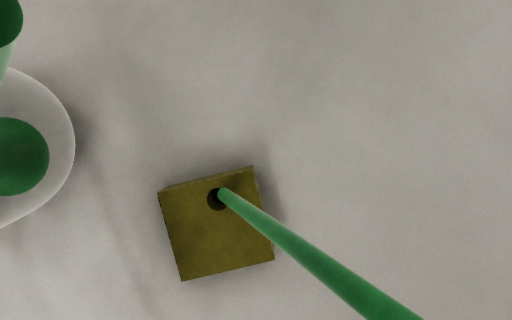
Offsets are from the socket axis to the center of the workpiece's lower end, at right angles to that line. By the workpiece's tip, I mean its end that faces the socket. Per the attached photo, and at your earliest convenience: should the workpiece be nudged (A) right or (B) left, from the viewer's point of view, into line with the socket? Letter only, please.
B
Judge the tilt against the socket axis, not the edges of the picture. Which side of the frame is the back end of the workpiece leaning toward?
Right
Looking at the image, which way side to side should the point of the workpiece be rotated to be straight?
Right
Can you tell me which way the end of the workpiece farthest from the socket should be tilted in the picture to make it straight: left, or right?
Left
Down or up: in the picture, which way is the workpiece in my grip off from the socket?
up
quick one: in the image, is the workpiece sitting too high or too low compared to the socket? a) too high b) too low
a
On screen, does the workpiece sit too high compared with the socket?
Yes
